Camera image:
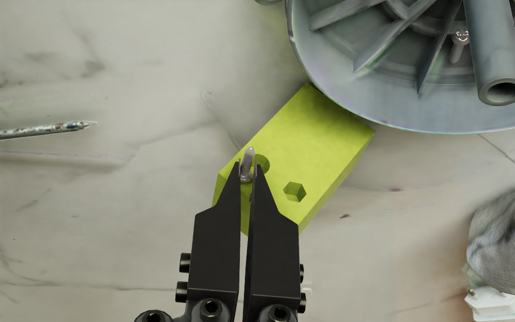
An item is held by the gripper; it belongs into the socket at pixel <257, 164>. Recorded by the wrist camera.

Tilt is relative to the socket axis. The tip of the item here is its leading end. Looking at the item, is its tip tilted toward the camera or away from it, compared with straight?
toward

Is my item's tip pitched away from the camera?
No.

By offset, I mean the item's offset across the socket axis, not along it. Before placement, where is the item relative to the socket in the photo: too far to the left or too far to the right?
It's too far to the left.

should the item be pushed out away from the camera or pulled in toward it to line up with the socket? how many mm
pushed out away from the camera, 7.8 mm

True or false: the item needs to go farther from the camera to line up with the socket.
True

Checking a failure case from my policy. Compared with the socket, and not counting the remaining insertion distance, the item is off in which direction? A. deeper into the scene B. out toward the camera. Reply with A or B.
B
